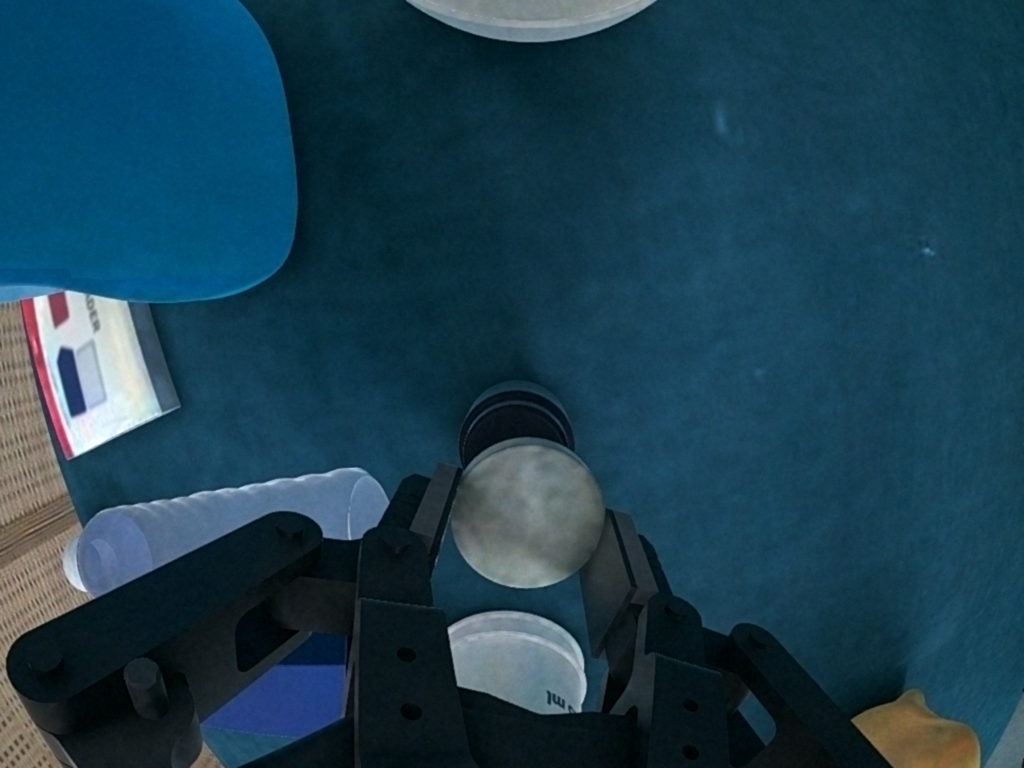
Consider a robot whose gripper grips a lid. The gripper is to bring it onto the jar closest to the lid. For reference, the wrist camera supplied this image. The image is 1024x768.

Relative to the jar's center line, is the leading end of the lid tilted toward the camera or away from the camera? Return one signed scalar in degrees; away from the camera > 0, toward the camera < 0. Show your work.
Leading end at [526, 507]
10 mm back along its center line: [528, 520]
If it were straight, that would be at [527, 523]
The difference has a component of 3.0 px toward the camera
At about 3.48 px/mm, that's 3.0 / 3.48 = 0.9 mm
Its back end leans asin(0.9 / 10) = 5° that way, so its leading end points away from the camera
=> 5
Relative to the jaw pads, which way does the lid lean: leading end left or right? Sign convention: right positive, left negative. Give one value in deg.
0
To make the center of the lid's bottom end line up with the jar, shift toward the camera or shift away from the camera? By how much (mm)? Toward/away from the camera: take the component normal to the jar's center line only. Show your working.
Leading end at [526, 507], jar at [516, 458]
Gap along the axis ≈ 26.0 mm
Pushed straight on, it lands at [526, 475]
Its miss has a component of 16.7 px away from the camera
Scale that way ≈ 2.91 px/mm
Offset = 16.7 / 2.91 = 5.7 mm
=> Toward, 5.7 mm
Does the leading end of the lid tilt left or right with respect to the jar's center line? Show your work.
Leading end at [526, 507]
10 mm back along its center line: [528, 520]
If it were straight, that would be at [527, 523]
The difference has a component of 1.5 px right
At about 3.92 px/mm, that's 1.5 / 3.92 = 0.4 mm
Its back end leans asin(0.4 / 10) = 2° that way, so its leading end points left
=> Left
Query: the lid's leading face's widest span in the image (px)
145 px
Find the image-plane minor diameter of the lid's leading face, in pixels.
135 px
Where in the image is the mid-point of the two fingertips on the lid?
[524, 528]
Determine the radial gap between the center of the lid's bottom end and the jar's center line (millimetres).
6.6 mm
